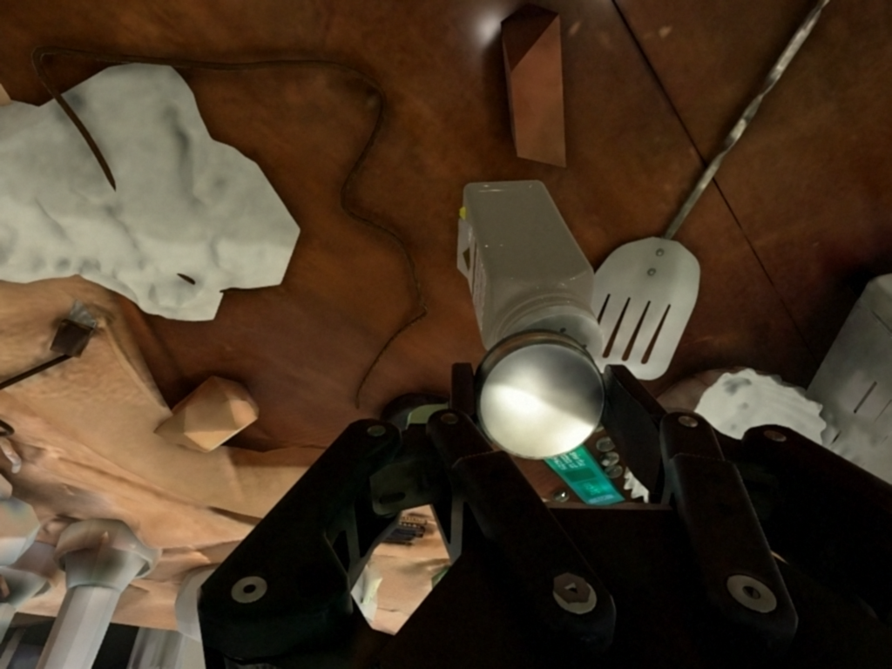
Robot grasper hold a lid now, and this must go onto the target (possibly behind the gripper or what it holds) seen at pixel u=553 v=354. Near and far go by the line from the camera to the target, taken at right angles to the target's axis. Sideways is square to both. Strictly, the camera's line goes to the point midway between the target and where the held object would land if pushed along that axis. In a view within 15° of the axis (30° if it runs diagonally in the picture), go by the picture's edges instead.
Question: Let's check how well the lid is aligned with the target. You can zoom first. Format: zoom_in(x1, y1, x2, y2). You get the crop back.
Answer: zoom_in(440, 200, 740, 500)
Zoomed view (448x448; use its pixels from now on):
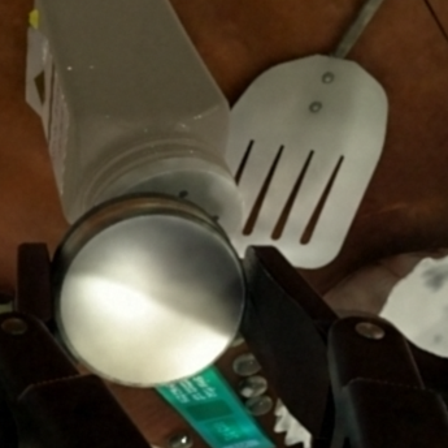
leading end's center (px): (142, 282)
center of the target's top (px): (168, 230)
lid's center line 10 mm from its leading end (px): (150, 300)
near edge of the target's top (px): (151, 177)
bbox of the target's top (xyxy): [92, 170, 244, 281]
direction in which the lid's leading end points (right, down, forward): [0.01, -0.27, 0.96]
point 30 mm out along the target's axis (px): (207, 326)
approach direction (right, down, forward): [-0.12, -0.68, 0.72]
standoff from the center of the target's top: 15.2 mm
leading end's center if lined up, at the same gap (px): (186, 275)
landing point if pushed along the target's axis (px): (126, 236)
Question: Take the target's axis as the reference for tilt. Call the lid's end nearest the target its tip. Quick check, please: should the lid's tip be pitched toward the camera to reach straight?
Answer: Yes
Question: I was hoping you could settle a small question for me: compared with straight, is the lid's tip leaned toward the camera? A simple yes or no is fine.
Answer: No
